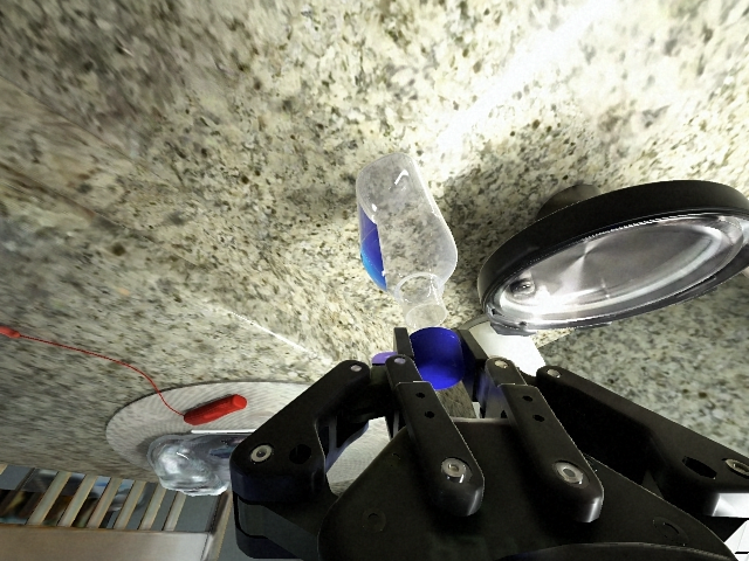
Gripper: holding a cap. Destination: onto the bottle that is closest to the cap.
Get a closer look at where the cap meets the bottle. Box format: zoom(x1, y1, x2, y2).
zoom(370, 280, 490, 400)
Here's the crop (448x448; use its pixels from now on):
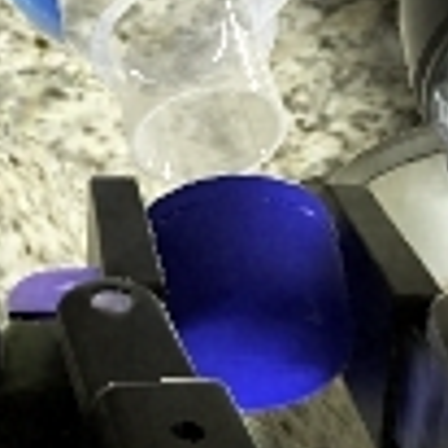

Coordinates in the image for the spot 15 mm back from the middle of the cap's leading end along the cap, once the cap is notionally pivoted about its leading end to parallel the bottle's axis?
(254, 333)

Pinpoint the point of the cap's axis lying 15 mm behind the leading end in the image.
(244, 331)

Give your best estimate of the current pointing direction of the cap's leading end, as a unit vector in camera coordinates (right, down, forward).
[0.03, -0.64, 0.76]

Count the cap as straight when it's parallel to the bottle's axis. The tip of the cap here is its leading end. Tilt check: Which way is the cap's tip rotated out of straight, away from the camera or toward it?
The tip is rotated 4° away from the camera.

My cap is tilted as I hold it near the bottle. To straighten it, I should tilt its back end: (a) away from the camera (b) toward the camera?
a

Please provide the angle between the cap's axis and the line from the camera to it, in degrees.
53°

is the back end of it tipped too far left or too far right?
left

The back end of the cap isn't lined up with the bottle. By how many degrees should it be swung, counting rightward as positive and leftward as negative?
+5°

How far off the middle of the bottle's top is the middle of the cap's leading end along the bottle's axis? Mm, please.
18.0 mm

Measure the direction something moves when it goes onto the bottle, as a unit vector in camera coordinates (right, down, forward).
[-0.08, -0.68, 0.73]

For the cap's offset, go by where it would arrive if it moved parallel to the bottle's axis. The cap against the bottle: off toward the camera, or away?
away

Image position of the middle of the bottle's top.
(207, 136)

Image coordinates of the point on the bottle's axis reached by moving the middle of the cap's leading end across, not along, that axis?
(232, 232)

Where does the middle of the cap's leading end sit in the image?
(230, 241)
